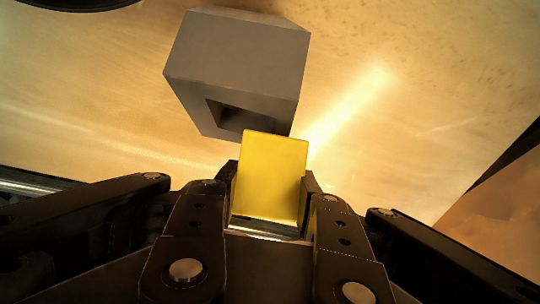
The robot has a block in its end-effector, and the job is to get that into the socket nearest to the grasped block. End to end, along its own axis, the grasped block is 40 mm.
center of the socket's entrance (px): [244, 123]
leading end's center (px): [276, 140]
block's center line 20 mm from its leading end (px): [271, 177]
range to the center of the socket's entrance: 13.7 cm
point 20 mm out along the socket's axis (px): [235, 158]
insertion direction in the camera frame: [0.20, -0.93, 0.30]
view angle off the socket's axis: 67.7°
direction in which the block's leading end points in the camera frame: [0.15, -0.98, 0.15]
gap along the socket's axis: 4.6 mm
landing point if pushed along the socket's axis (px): [278, 133]

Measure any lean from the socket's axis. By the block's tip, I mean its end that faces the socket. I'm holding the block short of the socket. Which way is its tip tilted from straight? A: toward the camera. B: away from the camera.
A

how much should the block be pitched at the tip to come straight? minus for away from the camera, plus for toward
-8.6°

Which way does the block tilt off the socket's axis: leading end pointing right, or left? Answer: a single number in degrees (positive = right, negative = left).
-3.8

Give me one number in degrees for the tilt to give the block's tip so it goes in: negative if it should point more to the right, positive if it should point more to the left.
-3.8°
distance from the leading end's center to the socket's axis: 19.2 mm
